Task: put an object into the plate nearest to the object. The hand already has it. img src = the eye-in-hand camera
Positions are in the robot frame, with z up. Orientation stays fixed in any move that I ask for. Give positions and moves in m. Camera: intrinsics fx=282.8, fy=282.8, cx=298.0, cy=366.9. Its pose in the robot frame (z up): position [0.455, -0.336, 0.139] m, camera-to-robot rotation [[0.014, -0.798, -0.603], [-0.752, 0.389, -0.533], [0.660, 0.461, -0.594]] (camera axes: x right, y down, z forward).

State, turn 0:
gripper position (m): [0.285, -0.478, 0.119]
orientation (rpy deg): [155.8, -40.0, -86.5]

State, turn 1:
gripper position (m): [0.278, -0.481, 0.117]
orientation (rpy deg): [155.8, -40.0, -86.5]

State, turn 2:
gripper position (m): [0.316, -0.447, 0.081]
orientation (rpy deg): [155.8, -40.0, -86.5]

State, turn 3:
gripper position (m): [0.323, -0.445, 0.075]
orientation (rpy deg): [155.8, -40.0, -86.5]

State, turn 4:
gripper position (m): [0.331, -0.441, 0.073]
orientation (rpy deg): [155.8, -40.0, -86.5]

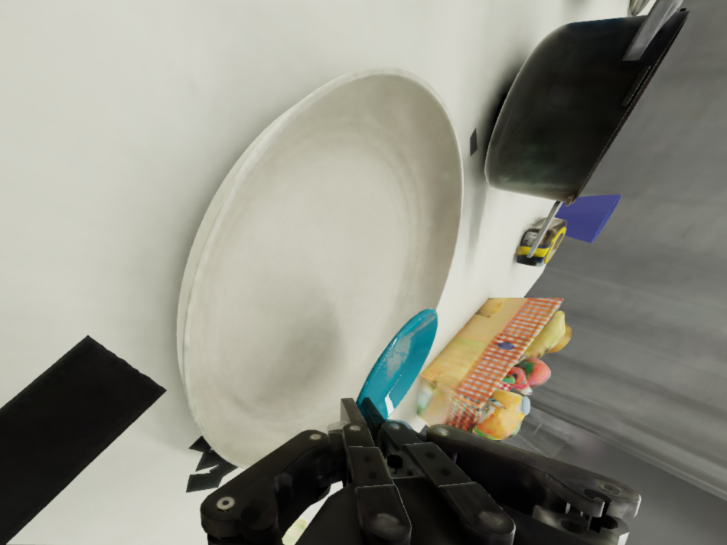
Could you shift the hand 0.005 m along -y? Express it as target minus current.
[0.000, -0.005, 0.000]
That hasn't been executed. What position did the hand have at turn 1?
[0.278, -0.481, 0.117]
